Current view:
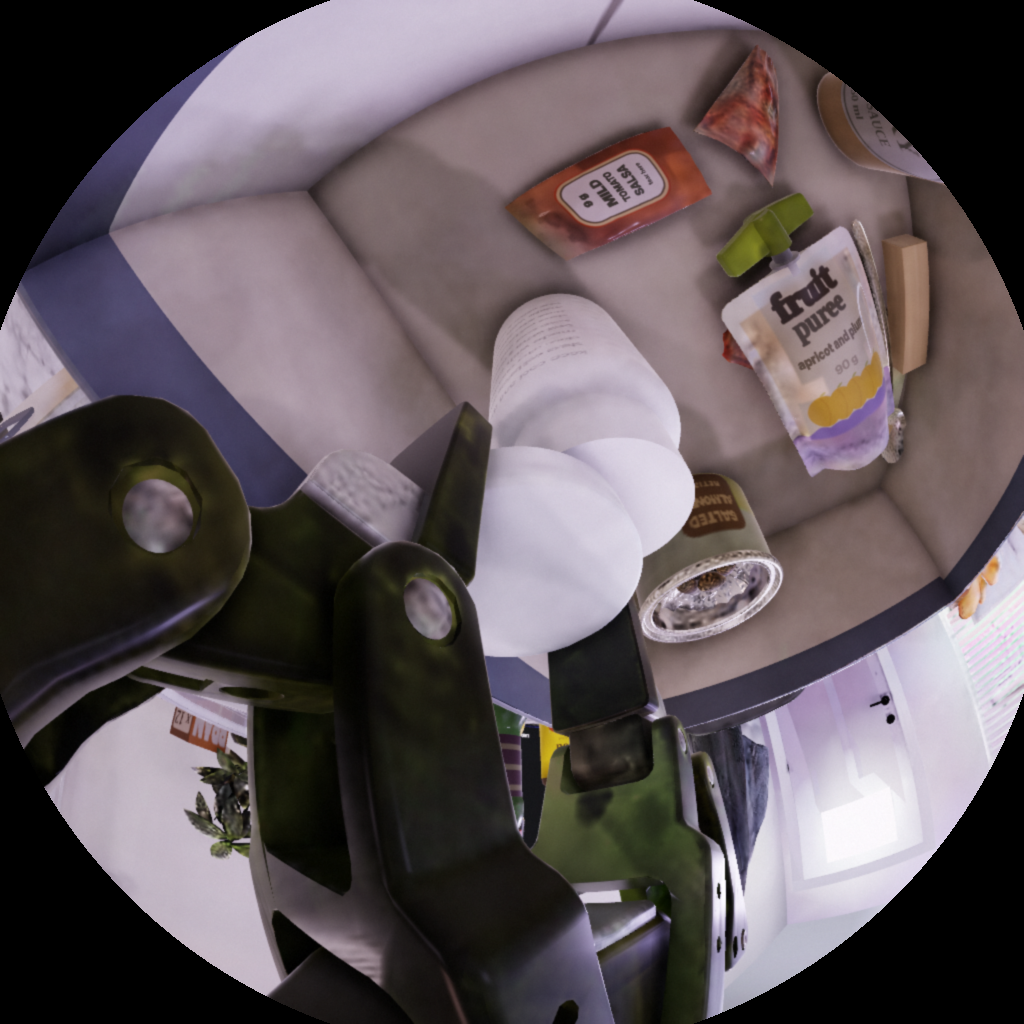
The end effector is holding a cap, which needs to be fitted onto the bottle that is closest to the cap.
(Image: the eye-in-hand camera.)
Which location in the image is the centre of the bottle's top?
x=606, y=515
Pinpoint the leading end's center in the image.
x=515, y=549
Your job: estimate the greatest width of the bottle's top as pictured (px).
184 px
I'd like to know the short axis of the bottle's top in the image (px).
126 px
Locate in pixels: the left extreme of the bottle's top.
x=513, y=528
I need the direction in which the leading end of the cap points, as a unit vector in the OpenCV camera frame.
[-0.07, -0.58, 0.81]
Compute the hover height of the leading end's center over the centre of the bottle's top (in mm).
7 mm
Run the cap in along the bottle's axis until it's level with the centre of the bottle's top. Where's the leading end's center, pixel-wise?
x=514, y=525
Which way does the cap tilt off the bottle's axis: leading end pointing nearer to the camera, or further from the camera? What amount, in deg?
Further, 9°
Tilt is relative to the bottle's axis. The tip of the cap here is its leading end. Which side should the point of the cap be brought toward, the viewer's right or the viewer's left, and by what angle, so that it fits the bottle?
The viewer's right, 5°
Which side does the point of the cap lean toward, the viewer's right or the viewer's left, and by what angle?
The viewer's left, 5°
